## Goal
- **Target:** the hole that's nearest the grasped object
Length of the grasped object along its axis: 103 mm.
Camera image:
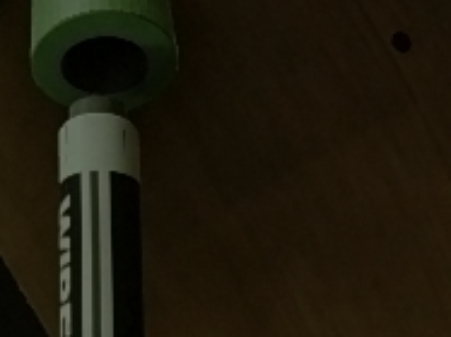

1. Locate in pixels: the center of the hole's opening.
x=104, y=66

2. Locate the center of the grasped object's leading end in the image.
x=97, y=94

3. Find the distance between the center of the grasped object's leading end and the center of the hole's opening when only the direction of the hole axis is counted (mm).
5.6 mm

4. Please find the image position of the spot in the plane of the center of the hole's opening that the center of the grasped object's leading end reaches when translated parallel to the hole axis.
x=96, y=77

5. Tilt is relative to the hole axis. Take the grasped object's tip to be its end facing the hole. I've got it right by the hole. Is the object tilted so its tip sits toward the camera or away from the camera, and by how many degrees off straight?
Tip toward the camera, 13°

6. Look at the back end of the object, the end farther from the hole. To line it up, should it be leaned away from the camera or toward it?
Toward it

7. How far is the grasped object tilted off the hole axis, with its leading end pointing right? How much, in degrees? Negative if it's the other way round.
2

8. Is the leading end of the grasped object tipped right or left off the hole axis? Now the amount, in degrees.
right, 2°

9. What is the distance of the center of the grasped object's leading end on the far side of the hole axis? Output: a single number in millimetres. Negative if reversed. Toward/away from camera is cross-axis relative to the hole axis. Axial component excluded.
3.6

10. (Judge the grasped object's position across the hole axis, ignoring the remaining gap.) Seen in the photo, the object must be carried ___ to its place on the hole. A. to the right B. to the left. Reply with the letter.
A

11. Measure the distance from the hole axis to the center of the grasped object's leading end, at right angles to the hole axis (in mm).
4.1 mm
